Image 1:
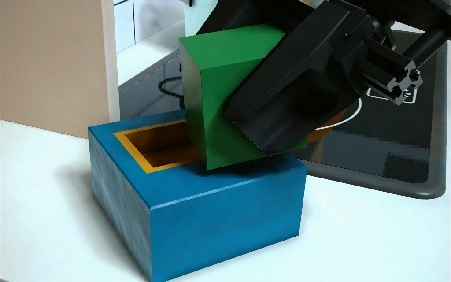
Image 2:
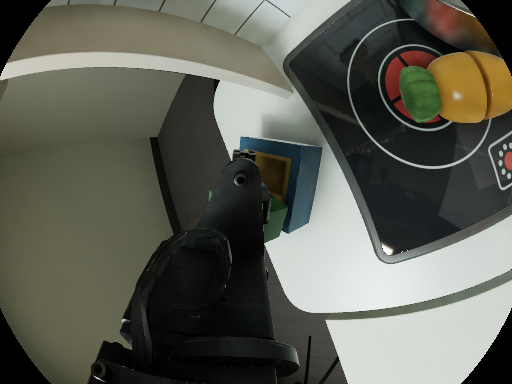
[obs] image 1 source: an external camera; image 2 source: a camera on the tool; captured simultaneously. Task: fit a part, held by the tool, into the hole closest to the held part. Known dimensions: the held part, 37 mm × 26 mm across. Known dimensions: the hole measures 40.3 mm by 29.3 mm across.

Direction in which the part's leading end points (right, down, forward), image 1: [0.04, 0.83, 0.56]
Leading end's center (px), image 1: [244, 139]
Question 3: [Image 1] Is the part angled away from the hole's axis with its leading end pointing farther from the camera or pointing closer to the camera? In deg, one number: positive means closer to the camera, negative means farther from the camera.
-7
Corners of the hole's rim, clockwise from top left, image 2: [247, 152], [286, 161], [281, 201], [244, 186]
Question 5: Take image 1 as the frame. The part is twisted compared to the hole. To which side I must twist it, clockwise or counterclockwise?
Counterclockwise
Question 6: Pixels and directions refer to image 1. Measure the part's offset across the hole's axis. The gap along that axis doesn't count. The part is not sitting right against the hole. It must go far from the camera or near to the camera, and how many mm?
Far from the camera, by 12 mm.
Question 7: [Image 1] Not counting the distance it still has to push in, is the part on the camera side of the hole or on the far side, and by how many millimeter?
On the camera side, 12 mm.
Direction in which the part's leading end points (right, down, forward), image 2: [0.79, -0.17, 0.59]
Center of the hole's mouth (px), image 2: [263, 175]
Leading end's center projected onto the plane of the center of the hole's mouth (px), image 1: [243, 156]
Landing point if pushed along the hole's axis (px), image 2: [272, 206]
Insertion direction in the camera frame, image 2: [0.71, -0.15, 0.69]
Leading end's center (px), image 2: [266, 208]
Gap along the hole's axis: 7 mm
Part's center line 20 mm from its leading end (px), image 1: [244, 91]
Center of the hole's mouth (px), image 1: [186, 139]
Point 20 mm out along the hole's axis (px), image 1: [186, 91]
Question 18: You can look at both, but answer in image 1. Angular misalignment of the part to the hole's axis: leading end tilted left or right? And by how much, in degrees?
4° right
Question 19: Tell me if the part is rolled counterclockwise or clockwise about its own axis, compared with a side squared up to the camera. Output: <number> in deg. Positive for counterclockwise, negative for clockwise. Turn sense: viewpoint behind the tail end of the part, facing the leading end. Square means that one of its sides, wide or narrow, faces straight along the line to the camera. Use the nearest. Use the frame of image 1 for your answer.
20
